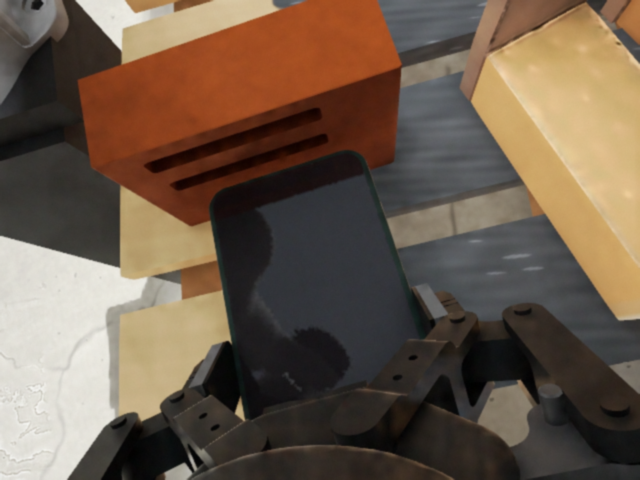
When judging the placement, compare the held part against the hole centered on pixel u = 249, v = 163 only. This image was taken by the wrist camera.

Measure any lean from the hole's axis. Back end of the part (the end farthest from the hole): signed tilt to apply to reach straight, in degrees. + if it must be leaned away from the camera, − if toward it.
7.2°

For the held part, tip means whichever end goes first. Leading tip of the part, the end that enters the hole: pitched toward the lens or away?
Away

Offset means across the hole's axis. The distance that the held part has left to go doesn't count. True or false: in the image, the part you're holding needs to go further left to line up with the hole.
True

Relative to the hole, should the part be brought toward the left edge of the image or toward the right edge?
It should be brought toward the left edge.

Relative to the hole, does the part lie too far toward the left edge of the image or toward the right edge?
It lies too far toward the right edge.
